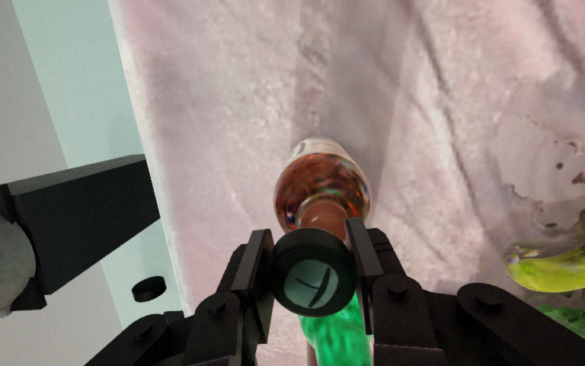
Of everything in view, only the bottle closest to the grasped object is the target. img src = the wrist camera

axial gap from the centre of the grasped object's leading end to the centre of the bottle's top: 35.9 mm
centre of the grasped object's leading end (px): [310, 259]
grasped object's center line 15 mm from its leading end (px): [310, 283]
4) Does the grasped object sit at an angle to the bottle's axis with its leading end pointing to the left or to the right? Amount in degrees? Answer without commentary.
right, 1.2°
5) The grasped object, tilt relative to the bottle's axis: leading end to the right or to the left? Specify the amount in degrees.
right, 1.2°
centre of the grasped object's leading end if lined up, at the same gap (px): [330, 266]
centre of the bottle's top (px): [325, 230]
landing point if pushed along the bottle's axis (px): [310, 225]
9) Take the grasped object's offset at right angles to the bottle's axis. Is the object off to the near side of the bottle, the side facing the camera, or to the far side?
near
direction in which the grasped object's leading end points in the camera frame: [0.07, -0.29, 0.95]
